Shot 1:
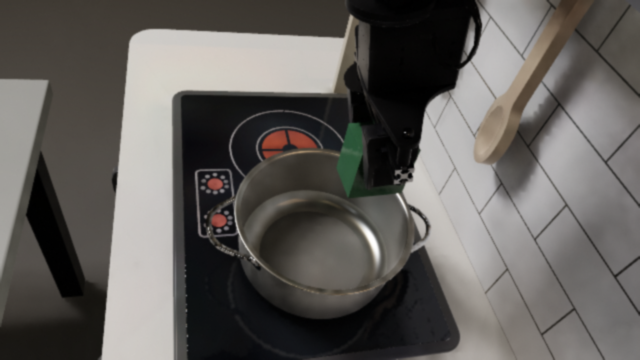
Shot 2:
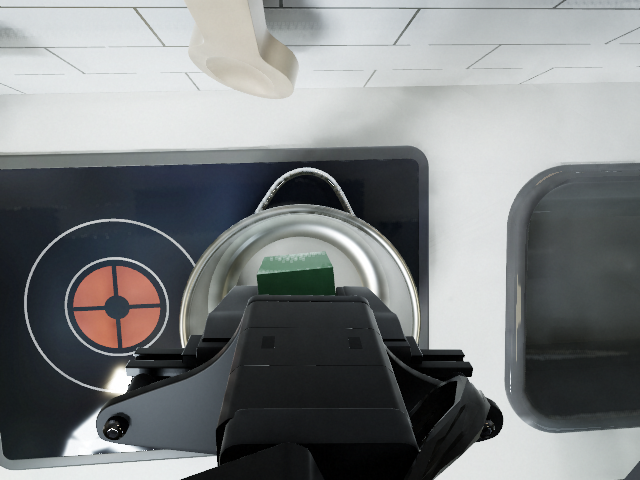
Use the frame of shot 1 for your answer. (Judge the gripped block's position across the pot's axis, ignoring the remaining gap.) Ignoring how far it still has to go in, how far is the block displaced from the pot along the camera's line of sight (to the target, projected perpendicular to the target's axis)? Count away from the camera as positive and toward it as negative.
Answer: +12.5 mm
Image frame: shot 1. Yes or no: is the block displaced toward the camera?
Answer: No
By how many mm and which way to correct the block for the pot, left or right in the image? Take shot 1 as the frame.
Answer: 18.8 mm left
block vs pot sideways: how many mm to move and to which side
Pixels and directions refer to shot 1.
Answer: 18.8 mm, left
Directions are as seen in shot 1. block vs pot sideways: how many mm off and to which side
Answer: 18.8 mm, right
